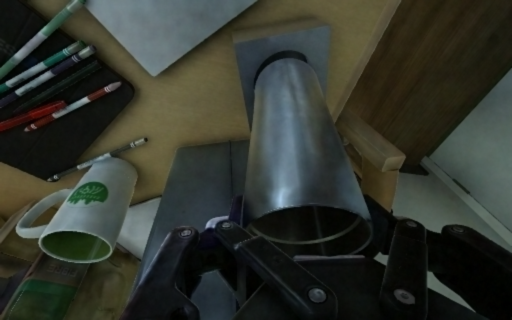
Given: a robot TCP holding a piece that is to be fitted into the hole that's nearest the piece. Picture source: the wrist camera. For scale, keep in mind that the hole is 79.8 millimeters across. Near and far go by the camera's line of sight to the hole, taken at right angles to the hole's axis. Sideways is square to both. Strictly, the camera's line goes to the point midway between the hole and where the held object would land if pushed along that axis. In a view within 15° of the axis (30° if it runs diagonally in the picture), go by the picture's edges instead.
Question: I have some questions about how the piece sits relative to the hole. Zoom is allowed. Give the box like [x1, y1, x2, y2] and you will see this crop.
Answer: [150, 0, 440, 290]
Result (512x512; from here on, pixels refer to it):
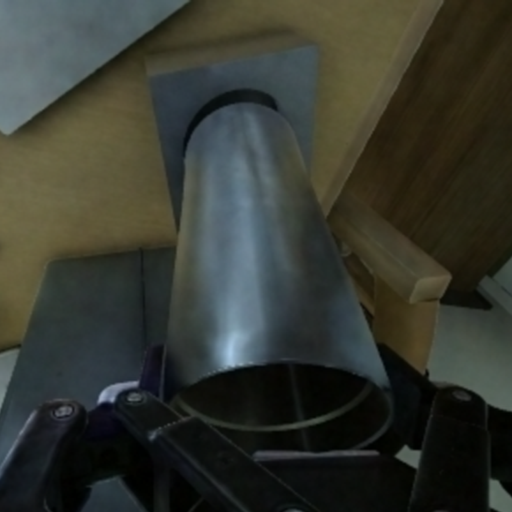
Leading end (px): (240,157)
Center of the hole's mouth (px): (238,149)
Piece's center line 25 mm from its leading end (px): (243,176)
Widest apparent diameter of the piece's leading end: 111 px
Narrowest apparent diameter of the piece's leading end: 99 px
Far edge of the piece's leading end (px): (262,197)
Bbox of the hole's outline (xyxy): [183, 89, 293, 199]
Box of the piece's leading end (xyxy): [186, 102, 295, 202]
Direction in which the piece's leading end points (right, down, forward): [0.03, -0.71, 0.70]

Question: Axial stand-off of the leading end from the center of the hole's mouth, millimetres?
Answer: Can't tell exactly at this size: about 7 to 38 mm. A closer look would settle it.
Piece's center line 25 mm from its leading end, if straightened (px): (249,173)
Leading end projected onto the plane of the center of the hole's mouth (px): (236,149)

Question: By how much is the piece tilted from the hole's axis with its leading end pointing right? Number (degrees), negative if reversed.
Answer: 10

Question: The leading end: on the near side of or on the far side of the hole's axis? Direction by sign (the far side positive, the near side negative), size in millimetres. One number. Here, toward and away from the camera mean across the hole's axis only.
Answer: -1
